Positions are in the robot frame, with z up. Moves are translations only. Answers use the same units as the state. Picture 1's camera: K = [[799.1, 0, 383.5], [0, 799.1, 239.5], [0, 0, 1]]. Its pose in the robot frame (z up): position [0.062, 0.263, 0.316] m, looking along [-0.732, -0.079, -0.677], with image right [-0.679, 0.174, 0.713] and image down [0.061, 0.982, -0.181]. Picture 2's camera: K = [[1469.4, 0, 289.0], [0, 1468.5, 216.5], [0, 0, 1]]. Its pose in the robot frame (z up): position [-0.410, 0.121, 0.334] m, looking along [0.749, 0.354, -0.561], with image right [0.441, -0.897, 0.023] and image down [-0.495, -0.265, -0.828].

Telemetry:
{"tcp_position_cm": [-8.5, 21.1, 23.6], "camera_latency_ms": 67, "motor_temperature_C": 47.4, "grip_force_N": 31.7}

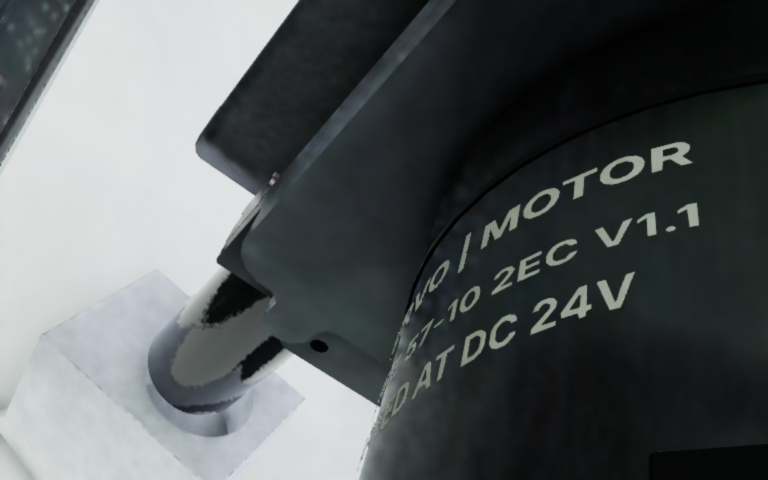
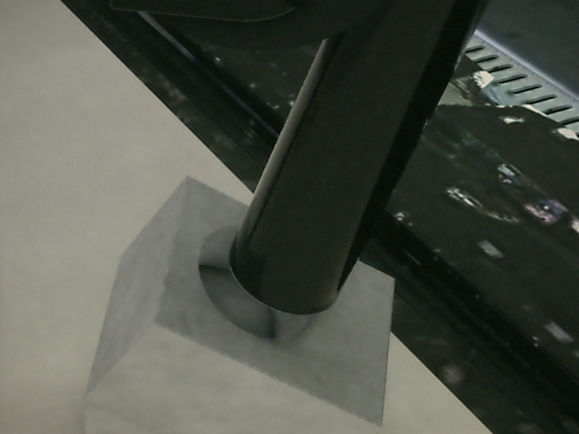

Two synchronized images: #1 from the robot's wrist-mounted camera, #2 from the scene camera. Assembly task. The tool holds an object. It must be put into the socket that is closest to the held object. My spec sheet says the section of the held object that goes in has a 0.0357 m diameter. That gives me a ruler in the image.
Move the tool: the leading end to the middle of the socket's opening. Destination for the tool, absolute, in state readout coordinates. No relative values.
[-8.8, 21.9, 23.3]
